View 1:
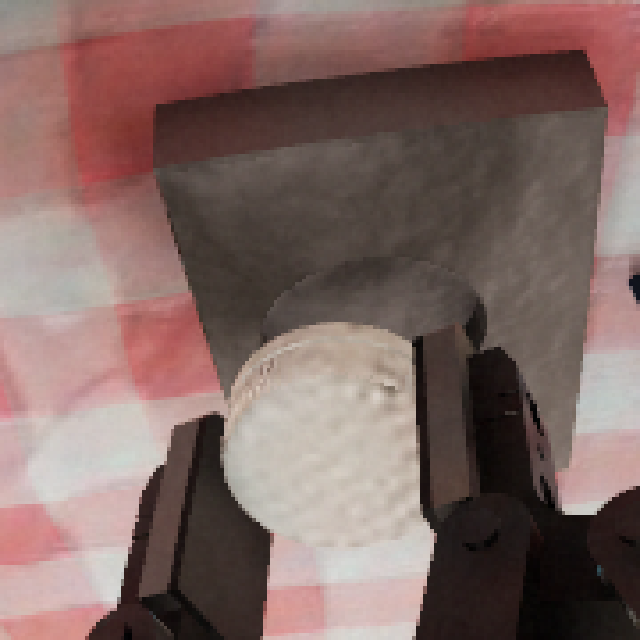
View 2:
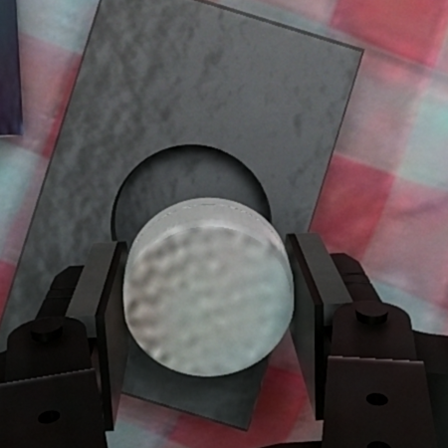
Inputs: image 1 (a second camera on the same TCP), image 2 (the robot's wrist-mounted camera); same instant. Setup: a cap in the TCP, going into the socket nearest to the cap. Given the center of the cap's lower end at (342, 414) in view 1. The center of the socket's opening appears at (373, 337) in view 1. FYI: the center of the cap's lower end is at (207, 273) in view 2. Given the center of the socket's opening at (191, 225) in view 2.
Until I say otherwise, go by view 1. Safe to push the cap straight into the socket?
No. Swing the cap's tail end 6° right and 15° away from the camera, pivoting on its leading end. Move the cap 6.7 mm right and 7.0 mm away from the camera. Then guide it straight in.
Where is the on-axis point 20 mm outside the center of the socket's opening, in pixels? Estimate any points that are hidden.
(387, 432)
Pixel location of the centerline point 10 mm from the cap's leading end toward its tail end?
(339, 457)
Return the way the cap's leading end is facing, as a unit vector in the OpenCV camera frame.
[0.01, -0.66, 0.76]
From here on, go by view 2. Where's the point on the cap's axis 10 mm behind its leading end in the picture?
(208, 295)
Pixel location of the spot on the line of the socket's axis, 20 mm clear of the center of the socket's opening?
(188, 234)
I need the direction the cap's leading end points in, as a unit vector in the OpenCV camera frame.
[-0.04, -0.27, 0.96]
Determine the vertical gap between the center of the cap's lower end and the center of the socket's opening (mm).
20.1 mm
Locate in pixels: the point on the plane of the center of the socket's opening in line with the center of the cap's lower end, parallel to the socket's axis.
(208, 260)
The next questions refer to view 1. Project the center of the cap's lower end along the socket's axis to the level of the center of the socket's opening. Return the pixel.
(330, 317)
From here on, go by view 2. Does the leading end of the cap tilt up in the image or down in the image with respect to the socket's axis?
up
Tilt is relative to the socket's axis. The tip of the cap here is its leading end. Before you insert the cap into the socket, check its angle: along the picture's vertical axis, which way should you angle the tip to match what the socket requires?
Down
